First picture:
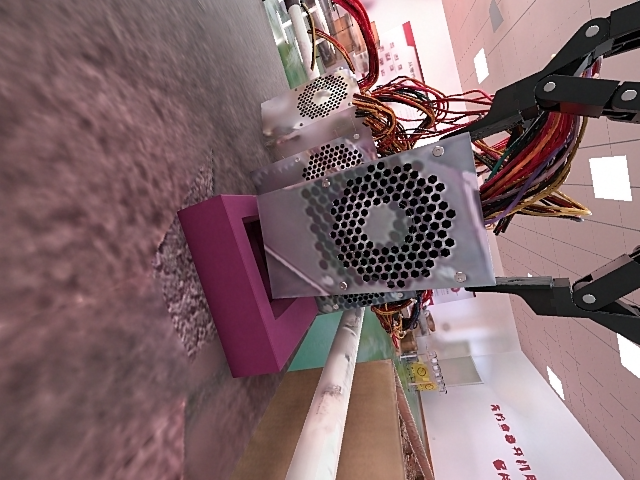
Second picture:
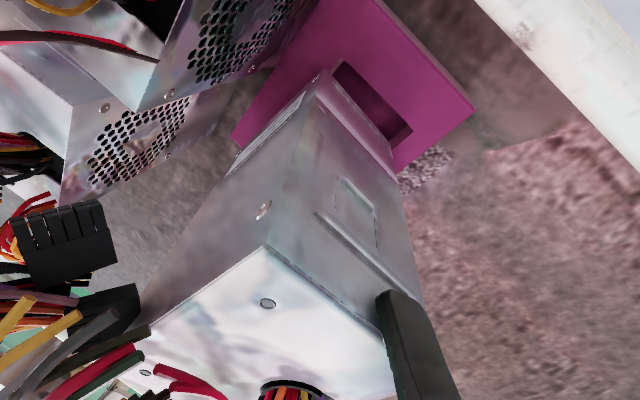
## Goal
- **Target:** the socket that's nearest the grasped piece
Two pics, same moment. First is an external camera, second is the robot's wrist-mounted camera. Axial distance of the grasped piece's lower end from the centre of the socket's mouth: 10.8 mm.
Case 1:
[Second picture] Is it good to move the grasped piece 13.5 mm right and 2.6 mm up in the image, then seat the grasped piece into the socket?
No. Tilt the grasped piece's rear end 12° left and 4° up in the image, pivoting on its leading end. Turn it 7° counterclockwise, as seen from its rear end. Then make that move, and guide it straight in.
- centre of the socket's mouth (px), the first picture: (276, 260)
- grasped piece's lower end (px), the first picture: (286, 244)
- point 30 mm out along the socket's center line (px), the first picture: (306, 252)
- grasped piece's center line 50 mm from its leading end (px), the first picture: (336, 235)
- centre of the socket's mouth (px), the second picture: (334, 139)
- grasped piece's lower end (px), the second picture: (311, 146)
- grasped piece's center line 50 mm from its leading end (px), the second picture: (301, 186)
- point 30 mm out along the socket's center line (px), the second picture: (322, 156)
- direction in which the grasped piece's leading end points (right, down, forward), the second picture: [0.09, -0.58, 0.81]
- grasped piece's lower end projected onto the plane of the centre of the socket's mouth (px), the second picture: (316, 141)
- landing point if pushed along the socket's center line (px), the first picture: (276, 247)
